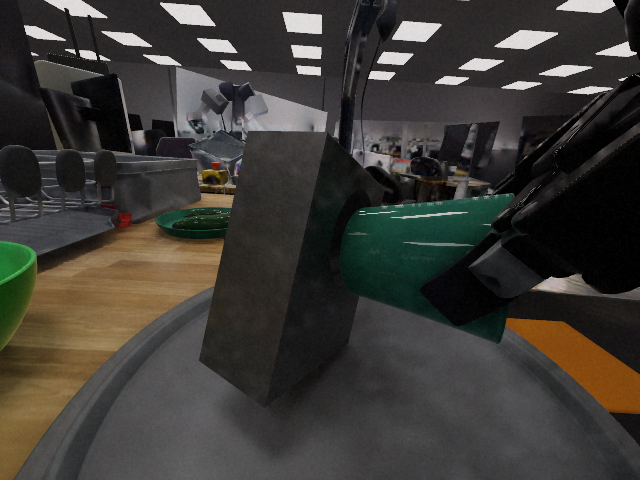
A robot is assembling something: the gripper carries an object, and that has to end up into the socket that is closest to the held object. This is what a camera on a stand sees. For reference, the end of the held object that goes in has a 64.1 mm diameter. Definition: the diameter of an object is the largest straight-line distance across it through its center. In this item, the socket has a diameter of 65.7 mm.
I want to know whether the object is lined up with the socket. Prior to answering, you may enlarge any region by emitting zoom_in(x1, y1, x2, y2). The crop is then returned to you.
zoom_in(300, 150, 490, 340)
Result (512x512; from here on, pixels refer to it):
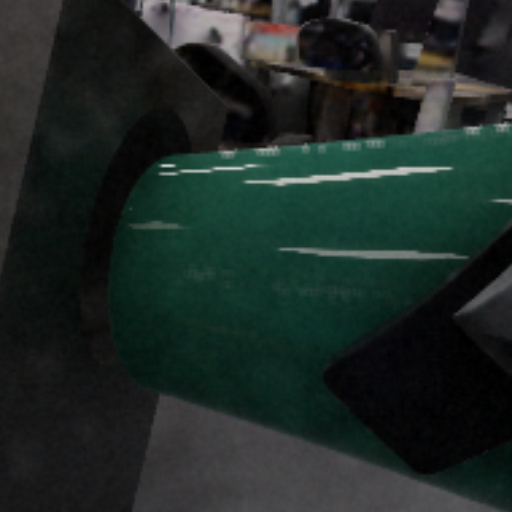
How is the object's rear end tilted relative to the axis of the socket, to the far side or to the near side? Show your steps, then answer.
If it were straight, the object would be seen about 70° from end-on
It's seen about 66° from end-on
Its rear end leans 70 - 66 = 4° to the near side, so its leading end points to the far side
Final answer: near side
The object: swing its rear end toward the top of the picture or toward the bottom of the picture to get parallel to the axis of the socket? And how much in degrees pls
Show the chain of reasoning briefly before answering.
Leading end at [155, 268]
50 mm back along its center line: [368, 297]
If it were straight, that would be at [365, 321]
The difference has a component of 24.8 px toward the top of the picture
At about 4.6 px/mm, that's 24.8 / 4.6 = 5.4 mm
Its rear end leans asin(5.4 / 50) = 6° that way, so its leading end points toward the bottom of the picture
Final answer: down, 6 deg
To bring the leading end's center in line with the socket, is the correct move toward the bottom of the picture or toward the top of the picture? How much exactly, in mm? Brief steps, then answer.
Leading end at [155, 268], socket at [144, 238]
Gap along the axis ≈ 3.5 mm
Pushed straight in, it lands at [142, 264]
Its miss has a component of 25.8 px toward the bottom of the picture
Scale that way ≈ 3.92 px/mm
Offset = 25.8 / 3.92 = 6.6 mm
Final answer: up, 6.6 mm
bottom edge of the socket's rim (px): [112, 364]
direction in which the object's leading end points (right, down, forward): [-0.84, -0.10, 0.54]
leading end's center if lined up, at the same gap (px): [157, 241]
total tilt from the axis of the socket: 8 deg
